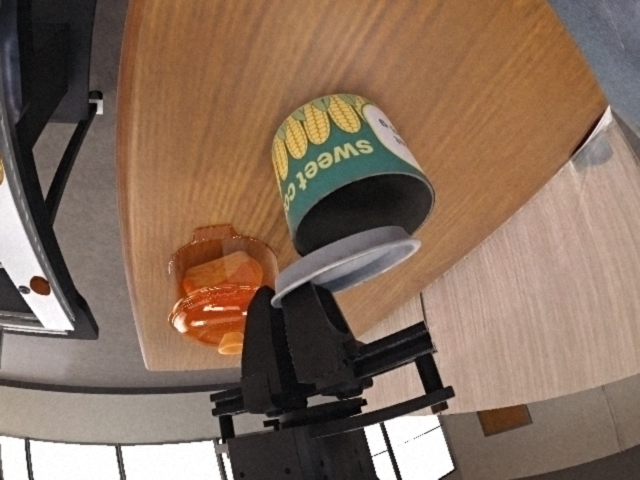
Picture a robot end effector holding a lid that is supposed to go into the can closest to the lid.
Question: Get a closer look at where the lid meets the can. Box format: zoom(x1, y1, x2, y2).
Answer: zoom(150, 50, 470, 370)
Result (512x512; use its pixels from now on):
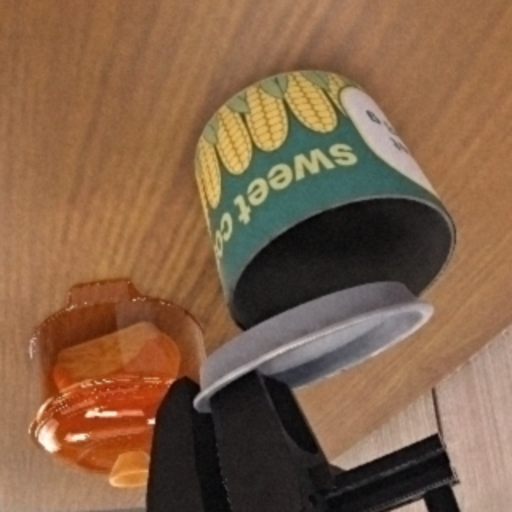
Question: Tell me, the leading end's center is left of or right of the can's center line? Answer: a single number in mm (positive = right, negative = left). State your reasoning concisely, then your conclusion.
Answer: Leading end at (305, 335), can at (346, 280)
Gap along the axis ≈ 9.7 mm
Pushed straight in, it lands at (295, 305)
Its miss has a component of 57.3 px left
Scale that way ≈ 3.69 px/mm
Offset = 57.3 / 3.69 = 15.5 mm
Final answer: -15.5
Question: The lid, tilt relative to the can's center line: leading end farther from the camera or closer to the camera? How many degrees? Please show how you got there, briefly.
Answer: If it were straight, the lid would be seen about 63° from end-on
It's seen about 78° from end-on
Its rear end leans 78 - 63 = 15° farther from the camera, so its leading end points closer to the camera
Final answer: 15 degrees closer
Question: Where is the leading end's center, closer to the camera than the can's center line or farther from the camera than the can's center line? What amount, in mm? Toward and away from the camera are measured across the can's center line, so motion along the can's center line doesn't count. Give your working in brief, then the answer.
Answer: Leading end at (305, 335), can at (346, 280)
Gap along the axis ≈ 9.7 mm
Pushed straight in, it lands at (295, 305)
Its miss has a component of 6.2 px farther from the camera
Scale that way ≈ 1.93 px/mm
Offset = 6.2 / 1.93 = 3.2 mm
Final answer: 3.2 mm farther
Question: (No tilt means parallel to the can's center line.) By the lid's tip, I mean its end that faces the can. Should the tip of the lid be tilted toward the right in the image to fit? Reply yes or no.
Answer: yes
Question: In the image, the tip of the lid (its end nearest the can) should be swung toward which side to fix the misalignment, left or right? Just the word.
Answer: right
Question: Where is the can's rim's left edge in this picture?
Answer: (238, 320)
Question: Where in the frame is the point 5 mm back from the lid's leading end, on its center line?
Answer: (312, 352)
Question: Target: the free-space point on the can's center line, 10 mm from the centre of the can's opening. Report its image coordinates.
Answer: (359, 310)
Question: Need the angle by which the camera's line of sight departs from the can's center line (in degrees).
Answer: 58
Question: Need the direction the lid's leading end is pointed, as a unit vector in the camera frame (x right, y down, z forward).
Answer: [-0.36, -0.88, 0.30]
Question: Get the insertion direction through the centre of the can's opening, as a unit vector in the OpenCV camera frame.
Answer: [-0.25, -0.81, 0.53]
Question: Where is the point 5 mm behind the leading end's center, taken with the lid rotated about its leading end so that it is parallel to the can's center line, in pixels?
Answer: (310, 351)
